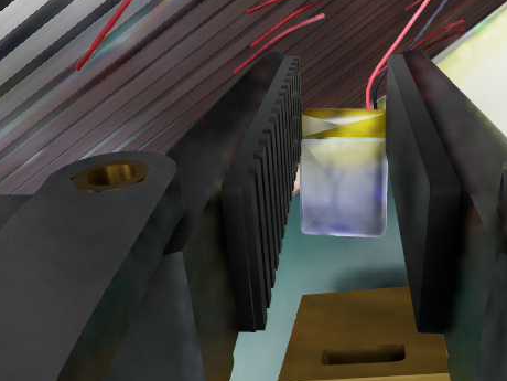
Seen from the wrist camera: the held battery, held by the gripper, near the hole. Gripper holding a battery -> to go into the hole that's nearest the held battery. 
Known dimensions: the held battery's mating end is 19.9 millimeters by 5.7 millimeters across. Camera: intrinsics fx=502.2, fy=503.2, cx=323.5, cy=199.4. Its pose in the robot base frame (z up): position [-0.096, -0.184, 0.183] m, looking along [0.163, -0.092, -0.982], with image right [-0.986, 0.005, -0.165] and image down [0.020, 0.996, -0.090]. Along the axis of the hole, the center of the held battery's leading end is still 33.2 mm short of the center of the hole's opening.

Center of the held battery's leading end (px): (343, 233)
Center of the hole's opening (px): (362, 354)
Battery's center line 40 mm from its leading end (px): (343, 58)
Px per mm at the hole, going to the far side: 2.4
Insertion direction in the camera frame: [0.15, 0.93, 0.32]
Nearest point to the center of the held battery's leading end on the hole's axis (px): (344, 236)
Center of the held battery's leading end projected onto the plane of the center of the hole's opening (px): (361, 350)

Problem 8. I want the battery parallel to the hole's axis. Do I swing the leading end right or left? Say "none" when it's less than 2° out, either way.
Right

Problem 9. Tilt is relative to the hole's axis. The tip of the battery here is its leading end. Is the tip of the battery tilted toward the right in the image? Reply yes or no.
no

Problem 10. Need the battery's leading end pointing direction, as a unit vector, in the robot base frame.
[0.05, 0.94, -0.34]

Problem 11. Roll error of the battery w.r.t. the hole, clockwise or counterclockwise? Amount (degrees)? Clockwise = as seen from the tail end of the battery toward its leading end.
Clockwise, 3.1°

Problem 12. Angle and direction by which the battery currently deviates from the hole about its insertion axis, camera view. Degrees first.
3.1° clockwise

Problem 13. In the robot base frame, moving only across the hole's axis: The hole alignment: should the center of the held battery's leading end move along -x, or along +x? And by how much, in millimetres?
0 mm

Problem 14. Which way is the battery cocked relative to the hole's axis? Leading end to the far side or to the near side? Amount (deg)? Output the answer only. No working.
Near side, 4.0°

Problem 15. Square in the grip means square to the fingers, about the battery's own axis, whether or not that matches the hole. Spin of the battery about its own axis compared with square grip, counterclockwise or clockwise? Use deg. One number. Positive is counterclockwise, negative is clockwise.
-7.2

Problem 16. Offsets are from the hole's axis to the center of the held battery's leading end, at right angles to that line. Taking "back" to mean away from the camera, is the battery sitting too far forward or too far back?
too far back

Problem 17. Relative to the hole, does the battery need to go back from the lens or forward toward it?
Forward toward the lens, 2 mm.

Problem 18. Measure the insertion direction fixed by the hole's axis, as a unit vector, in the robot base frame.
[-0.08, 0.90, -0.43]

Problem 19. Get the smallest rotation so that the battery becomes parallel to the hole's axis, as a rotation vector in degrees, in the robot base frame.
[-5, 3, 7]

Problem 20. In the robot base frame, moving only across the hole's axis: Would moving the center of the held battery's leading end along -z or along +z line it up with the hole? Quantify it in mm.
+z, 2 mm
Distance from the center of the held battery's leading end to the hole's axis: 2 mm
